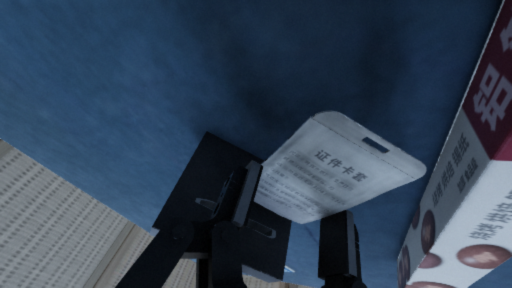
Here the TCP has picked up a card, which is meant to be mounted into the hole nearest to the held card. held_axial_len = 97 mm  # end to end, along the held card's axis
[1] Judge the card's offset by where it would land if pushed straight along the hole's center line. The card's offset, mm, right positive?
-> 17.8 mm

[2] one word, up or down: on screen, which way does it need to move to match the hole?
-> down

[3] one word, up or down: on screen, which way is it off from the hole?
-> up
